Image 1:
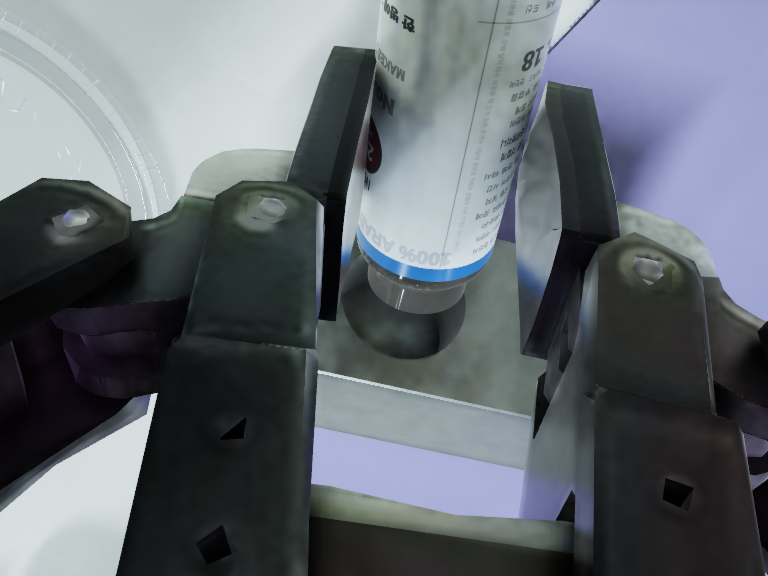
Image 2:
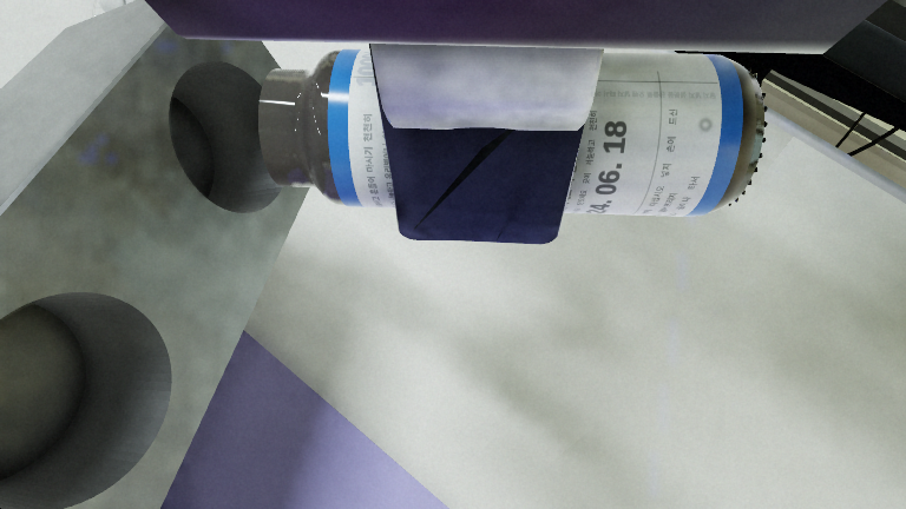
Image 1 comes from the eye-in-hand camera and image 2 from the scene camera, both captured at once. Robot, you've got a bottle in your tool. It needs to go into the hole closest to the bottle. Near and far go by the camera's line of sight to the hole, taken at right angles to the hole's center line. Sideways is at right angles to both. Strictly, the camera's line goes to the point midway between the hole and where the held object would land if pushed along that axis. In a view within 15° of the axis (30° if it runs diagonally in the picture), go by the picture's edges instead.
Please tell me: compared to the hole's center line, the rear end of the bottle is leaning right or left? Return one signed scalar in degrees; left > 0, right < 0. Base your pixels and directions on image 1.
14
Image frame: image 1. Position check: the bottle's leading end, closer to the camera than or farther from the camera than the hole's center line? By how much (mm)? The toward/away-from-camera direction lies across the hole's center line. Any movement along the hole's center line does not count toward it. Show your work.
Image 1: leading end at (416, 278), hole at (404, 298)
Image 2: leading end at (282, 129), hole at (236, 138)
Let g be the gap along the axis, d the offset away from image 1's camera, and s the offset to the right in image 1
s ≈ 0.0 mm
In image 1 it looks 4.4 mm out along the axis: 0.45 g + 0.89 d = 4.4
In image 2 it looks 7.1 mm out along the axis: 0.72 g + 0.18 d - 0.67 s = 7.1
Solving: g = 9.9 mm, d = 0.0 mm
Answer: 0.0 mm
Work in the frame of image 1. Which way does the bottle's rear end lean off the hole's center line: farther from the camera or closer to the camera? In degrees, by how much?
farther, 17 deg
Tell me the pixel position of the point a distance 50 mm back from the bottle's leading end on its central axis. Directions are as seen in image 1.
(466, 20)
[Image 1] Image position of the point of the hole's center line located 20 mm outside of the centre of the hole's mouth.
(430, 254)
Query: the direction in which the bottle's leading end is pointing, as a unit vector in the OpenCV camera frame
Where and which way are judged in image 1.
[-0.11, 0.71, 0.70]
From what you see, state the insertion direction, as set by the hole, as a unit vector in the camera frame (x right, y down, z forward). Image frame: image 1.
[-0.20, 0.40, 0.89]
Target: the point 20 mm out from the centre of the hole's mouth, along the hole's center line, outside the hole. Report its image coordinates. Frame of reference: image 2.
(334, 118)
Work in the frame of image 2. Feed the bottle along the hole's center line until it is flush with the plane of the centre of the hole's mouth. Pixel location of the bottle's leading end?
(236, 138)
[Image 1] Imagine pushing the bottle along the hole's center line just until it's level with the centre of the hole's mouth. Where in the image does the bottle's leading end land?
(404, 298)
